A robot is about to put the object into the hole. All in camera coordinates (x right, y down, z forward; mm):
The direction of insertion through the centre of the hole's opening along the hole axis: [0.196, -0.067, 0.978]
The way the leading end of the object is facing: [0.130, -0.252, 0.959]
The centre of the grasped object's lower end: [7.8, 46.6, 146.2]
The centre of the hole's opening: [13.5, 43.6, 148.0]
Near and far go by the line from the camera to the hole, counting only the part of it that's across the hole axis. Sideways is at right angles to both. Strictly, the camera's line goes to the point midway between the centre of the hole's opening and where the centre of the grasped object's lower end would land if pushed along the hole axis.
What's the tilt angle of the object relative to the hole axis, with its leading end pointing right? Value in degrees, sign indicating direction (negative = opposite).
-6.7
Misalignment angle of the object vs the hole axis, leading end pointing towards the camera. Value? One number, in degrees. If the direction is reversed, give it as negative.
9.1
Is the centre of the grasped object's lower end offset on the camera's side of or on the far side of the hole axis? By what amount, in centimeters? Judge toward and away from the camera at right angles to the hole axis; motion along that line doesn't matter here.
far side, 0.43 cm
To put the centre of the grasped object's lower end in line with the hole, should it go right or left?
right
